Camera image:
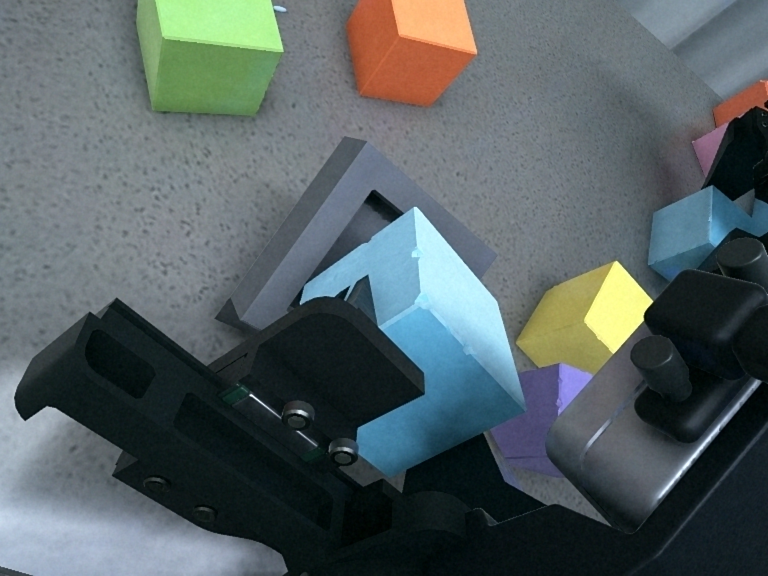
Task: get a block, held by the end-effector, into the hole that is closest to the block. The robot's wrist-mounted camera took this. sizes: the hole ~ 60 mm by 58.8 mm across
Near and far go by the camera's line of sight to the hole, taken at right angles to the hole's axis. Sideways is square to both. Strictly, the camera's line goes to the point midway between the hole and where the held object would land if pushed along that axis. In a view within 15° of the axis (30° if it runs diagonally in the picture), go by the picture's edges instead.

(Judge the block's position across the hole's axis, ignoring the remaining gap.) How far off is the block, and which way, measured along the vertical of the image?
2.7 mm toward the top
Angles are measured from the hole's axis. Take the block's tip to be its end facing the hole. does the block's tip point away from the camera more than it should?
yes
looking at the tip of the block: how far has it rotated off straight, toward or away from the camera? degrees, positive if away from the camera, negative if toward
+8°
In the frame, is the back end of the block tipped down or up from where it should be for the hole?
down
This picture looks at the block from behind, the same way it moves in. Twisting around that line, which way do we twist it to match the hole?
Counterclockwise.
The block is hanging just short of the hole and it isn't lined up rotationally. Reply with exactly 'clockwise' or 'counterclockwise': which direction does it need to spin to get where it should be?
counterclockwise
